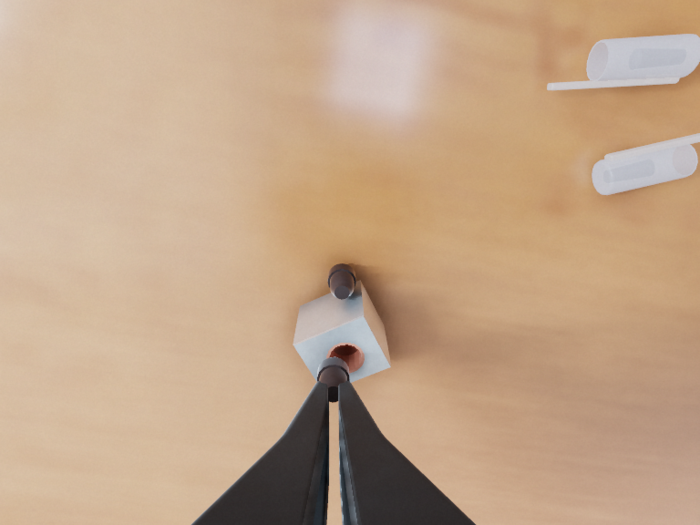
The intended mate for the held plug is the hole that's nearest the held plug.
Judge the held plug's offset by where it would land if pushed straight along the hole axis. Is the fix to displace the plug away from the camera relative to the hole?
No

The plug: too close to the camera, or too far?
Too far

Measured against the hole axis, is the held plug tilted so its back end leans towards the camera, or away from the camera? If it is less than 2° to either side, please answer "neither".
towards

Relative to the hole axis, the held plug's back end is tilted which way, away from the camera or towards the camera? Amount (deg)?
towards, 9°

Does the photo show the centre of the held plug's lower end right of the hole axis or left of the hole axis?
left

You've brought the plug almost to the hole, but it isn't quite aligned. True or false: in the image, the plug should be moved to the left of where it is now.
False

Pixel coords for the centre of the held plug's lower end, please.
[333, 369]

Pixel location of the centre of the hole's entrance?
[345, 358]

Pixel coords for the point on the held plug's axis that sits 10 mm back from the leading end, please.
[333, 388]

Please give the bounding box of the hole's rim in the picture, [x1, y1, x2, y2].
[329, 344, 361, 371]

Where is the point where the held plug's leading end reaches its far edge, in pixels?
[333, 383]

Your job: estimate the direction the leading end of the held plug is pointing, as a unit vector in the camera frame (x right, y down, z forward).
[-0.03, -0.25, 0.97]

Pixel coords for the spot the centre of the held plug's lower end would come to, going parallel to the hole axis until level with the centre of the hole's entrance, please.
[333, 360]
